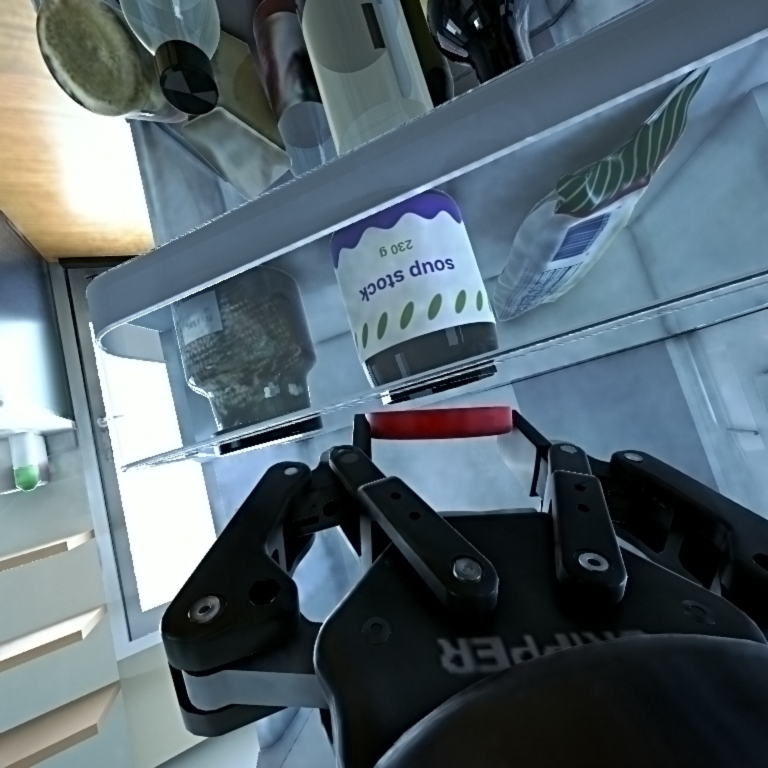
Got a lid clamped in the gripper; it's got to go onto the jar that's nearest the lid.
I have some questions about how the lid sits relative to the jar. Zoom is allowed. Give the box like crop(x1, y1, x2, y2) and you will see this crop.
crop(280, 340, 570, 630)
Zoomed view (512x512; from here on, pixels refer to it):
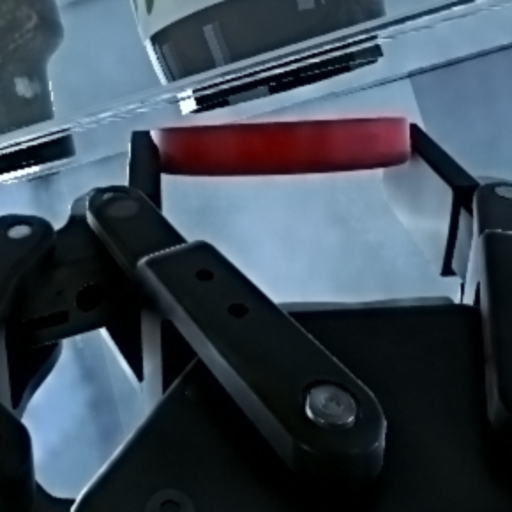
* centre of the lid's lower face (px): (275,122)
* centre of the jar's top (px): (282,88)
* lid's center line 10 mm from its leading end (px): (277,162)
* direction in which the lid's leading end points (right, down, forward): [-0.05, -1.00, 0.08]
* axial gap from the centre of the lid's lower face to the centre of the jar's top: 8.9 mm
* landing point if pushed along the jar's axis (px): (266,89)
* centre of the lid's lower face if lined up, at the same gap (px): (290,118)
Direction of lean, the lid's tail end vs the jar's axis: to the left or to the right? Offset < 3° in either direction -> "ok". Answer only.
left
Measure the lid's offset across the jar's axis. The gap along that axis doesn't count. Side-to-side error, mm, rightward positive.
-4.1 mm
